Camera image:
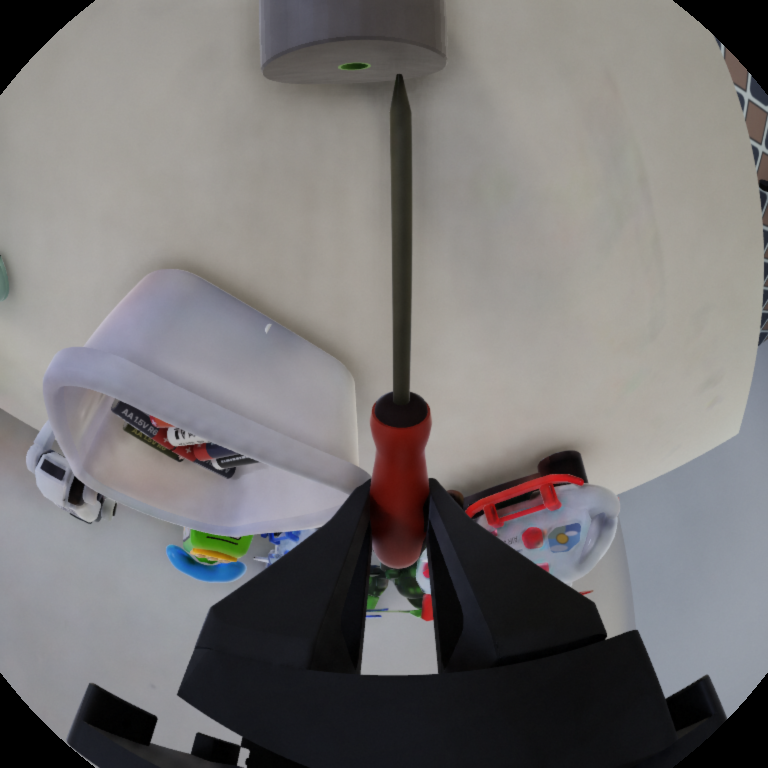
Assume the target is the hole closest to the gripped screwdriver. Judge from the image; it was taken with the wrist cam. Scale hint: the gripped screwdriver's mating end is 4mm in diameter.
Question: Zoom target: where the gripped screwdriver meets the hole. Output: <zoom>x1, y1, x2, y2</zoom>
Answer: <zoom>280, 50, 450, 220</zoom>
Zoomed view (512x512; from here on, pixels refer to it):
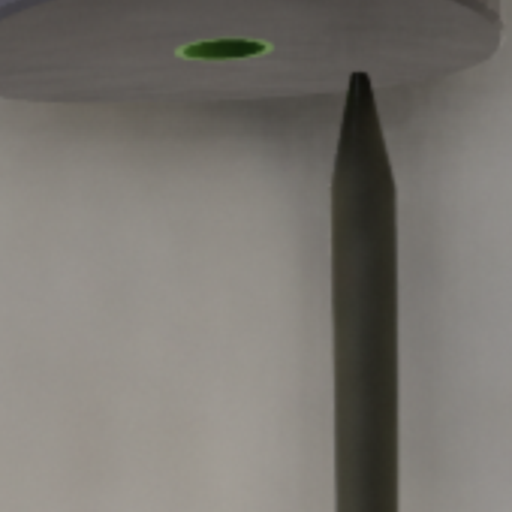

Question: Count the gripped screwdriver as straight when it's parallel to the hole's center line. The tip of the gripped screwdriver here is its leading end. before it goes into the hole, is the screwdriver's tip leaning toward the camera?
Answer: no

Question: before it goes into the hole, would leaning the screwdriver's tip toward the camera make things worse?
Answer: no

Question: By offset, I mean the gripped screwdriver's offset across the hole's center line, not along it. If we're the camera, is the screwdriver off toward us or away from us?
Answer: toward us

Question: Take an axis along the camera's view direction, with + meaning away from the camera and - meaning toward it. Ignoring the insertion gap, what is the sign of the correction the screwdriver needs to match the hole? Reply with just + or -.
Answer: +

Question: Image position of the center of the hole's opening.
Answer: [224, 49]

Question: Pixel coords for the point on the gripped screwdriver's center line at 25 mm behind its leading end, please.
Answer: [366, 454]

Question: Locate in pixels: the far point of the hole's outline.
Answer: [226, 58]

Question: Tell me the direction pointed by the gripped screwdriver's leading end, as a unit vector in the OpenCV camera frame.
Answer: [-0.02, -0.83, -0.56]

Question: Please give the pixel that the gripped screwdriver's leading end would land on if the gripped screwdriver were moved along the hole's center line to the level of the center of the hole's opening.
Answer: [358, 36]

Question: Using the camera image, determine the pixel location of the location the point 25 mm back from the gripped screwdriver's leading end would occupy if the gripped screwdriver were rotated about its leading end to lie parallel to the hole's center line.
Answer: [365, 450]
